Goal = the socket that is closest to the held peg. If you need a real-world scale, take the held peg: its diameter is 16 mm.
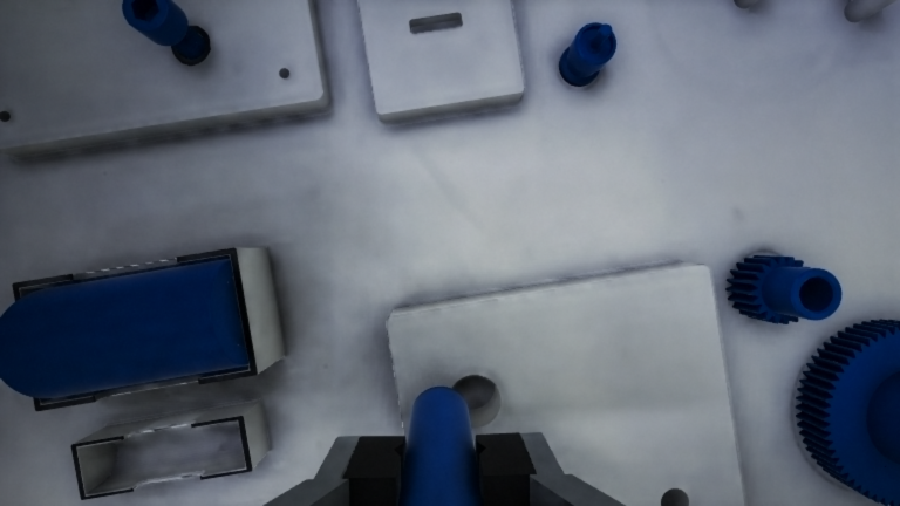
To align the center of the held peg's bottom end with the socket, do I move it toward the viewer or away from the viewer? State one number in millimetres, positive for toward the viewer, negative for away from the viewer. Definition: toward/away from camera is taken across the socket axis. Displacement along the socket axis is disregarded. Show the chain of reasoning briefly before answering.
Leading end at x=440, y=412, socket at x=474, y=401
Gap along the axis ≈ 13.0 mm
Pushed straight in, it lands at x=440, y=394
Its miss has a component of 10.7 px toward the viewer
Scale that way ≈ 3.12 px/mm
Offset = 10.7 / 3.12 = 3.4 mm
So: -3.4
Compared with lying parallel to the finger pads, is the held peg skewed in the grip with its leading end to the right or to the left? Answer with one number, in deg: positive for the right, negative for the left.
-1
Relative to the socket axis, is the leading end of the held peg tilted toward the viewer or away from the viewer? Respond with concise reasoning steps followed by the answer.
If it were straight, the held peg would be seen about 25° from end-on
It's seen about 28° from end-on
Its rear end leans 28 - 25 = 3° away from the viewer, so its leading end points toward the viewer
So: Toward
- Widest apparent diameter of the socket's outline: 53 px
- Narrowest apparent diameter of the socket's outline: 52 px
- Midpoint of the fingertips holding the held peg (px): x=441, y=461
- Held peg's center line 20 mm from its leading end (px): x=440, y=458
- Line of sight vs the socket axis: 23°
